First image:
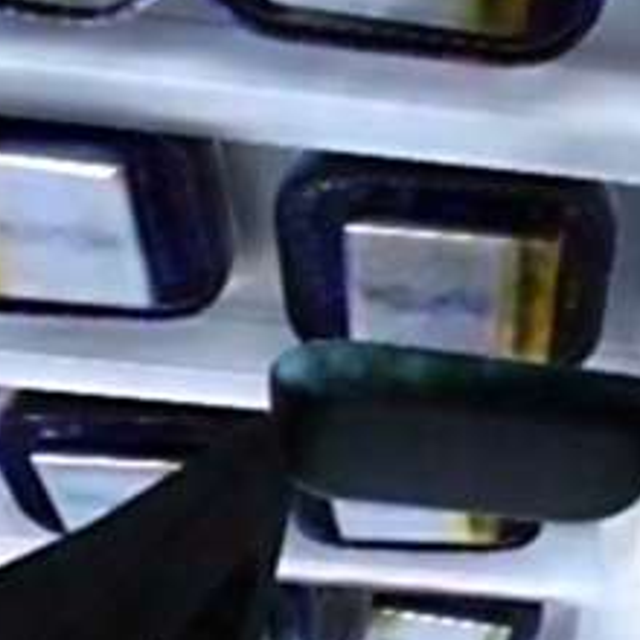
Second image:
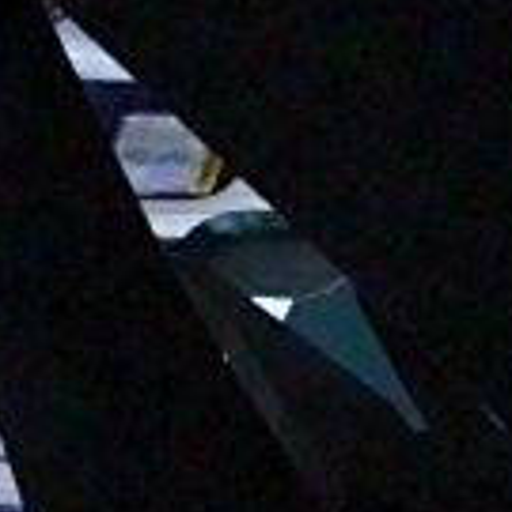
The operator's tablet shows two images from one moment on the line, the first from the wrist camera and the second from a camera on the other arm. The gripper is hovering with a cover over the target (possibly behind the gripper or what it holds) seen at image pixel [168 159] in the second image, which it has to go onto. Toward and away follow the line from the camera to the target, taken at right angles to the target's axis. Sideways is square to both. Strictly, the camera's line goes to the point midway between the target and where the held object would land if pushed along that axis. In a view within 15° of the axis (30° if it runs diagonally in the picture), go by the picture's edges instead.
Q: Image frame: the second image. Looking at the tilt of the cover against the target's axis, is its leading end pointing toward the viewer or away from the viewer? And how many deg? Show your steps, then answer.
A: Leading end at (265, 249)
10 mm back along its center line: (288, 298)
If it were straight, that would be at (292, 292)
The difference has a component of 5.6 px away from the viewer
At about 2.85 px/mm, that's 5.6 / 2.85 = 2.0 mm
Its tail end leans asin(2.0 / 10) = 12° that way, so its leading end points toward the viewer
=> Toward, 12°
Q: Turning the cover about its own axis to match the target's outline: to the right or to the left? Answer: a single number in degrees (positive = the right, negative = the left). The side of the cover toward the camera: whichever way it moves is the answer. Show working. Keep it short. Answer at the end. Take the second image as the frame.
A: Across its leading end, its midline runs from (172, 244) to (357, 253)
Matched to the target, that would run from (166, 249) to (364, 248)
So it's rolled about 8° to the right
=> -8
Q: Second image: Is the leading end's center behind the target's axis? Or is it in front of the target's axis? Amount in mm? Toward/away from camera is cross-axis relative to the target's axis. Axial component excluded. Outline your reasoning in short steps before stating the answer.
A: The second image: leading end at (265, 249), target at (168, 159)
The first image: leading end at (475, 433), target at (449, 304)
Let g be the gap along the axis, d the offset away from the second image's camera, and s the offset to the right in the second image
s ≈ 8.5 mm
In the second image it looks 21.8 mm out along the axis: 0.85 g + 0.53 d = 21.8
In the first image it looks 4.9 mm across the axis (right is positive): 0.64 d + 0.77 s = 4.9
Solving: g = 27.2 mm, d = -2.6 mm
=> In front, 2.6 mm
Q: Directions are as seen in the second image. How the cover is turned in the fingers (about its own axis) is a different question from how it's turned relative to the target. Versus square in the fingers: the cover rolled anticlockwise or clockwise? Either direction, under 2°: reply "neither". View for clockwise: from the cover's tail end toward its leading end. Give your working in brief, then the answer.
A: Across its leading end, its midline runs from (172, 244) to (357, 253)
Square in the fingers, that would run from (166, 250) to (364, 247)
So it's rolled about 8° clockwise
=> Clockwise
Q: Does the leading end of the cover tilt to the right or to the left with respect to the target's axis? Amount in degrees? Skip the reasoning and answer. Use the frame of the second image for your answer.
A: Right, 8°
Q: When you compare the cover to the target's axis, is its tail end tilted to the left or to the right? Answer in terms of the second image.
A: Left
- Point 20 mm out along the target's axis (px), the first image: (434, 418)
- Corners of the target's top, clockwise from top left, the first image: (338, 225), (561, 240), (545, 374), (349, 362)
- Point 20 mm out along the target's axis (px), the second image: (215, 238)
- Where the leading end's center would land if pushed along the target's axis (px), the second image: (198, 138)
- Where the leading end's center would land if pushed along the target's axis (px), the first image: (489, 271)
